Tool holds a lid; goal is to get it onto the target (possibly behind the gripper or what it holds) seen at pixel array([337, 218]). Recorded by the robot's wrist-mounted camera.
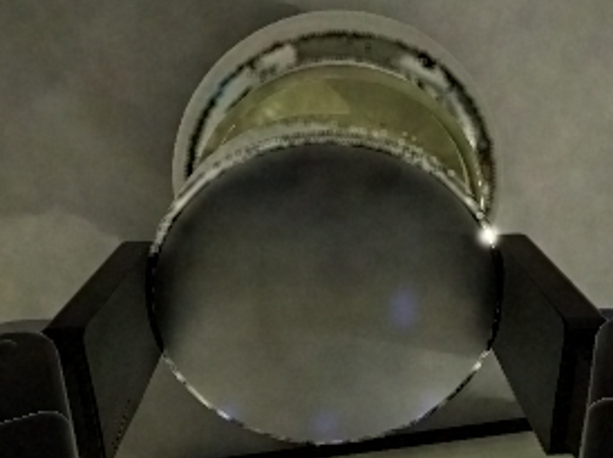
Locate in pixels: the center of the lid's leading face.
(324, 274)

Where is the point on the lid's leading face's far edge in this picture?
(323, 403)

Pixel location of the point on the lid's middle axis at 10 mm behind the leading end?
(325, 301)

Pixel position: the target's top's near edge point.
(339, 63)

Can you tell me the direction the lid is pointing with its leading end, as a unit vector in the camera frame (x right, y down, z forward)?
[0.00, -0.42, 0.91]

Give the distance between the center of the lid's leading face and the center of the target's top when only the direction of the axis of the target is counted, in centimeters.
1.07 cm

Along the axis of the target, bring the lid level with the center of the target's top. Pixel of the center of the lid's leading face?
(325, 254)

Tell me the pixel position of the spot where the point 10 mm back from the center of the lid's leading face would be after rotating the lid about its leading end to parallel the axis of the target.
(323, 296)

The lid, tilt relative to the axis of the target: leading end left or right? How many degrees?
left, 1°

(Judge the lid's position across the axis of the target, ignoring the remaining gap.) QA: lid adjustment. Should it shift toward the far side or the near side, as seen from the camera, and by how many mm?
Near side, 8.2 mm

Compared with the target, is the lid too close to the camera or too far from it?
Too far

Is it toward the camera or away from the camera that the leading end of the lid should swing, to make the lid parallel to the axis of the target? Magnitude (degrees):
away, 5°

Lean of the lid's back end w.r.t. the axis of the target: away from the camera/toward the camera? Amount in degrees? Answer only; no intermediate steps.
away, 5°
